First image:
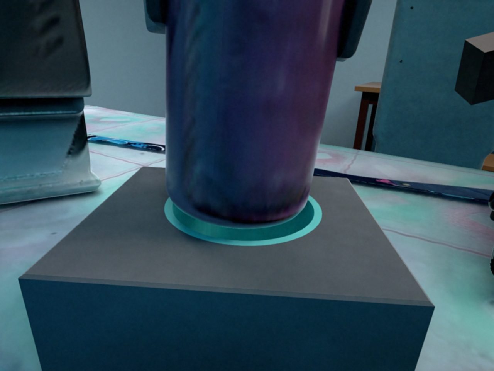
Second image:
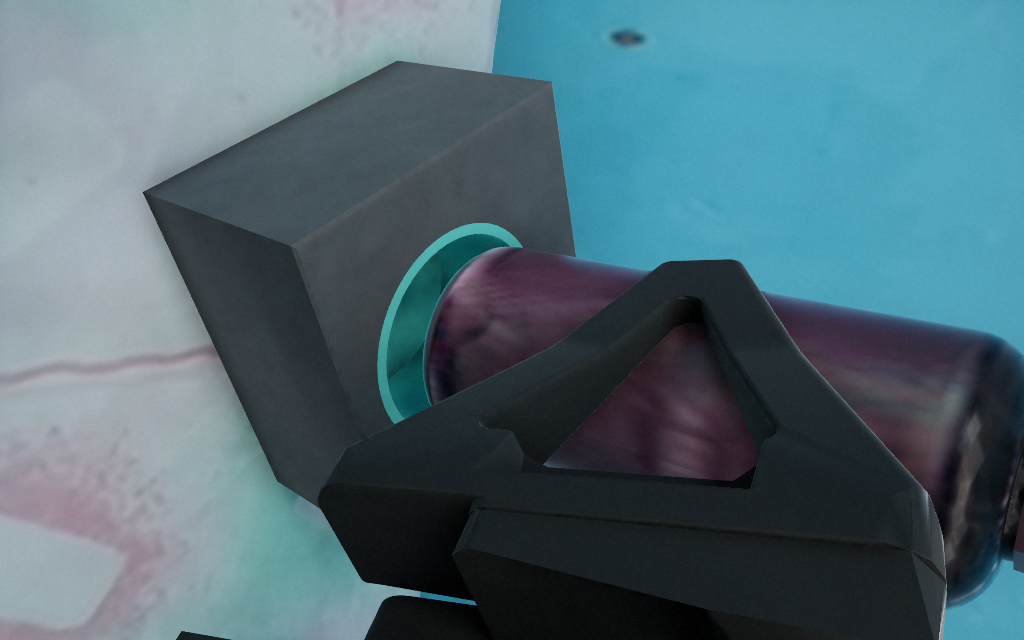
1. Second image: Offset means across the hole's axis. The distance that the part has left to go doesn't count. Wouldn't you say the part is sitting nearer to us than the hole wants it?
No
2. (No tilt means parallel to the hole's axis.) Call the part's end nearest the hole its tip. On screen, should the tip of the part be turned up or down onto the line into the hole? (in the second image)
up
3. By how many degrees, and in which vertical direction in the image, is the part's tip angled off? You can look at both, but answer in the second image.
5° down
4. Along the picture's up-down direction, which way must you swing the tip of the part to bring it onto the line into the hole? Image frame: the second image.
Upward
